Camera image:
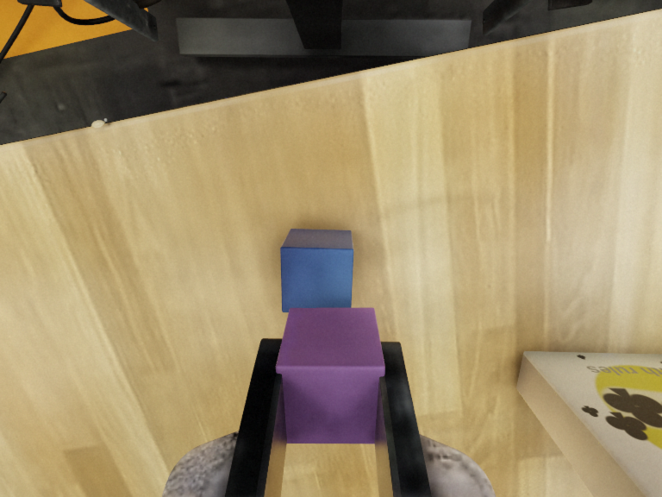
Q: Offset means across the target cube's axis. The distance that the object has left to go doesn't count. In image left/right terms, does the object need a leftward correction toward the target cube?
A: Yes
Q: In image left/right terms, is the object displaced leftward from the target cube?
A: No
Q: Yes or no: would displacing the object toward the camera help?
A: Yes
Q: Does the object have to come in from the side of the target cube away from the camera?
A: Yes
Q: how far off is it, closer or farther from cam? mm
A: farther, 11 mm
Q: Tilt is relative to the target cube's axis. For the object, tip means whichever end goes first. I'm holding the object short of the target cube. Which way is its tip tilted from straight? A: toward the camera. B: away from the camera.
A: A
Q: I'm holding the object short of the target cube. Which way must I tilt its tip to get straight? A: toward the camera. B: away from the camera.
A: B
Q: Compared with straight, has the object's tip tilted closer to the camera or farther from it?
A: Closer to the camera.
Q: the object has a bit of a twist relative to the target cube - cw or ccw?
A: ccw
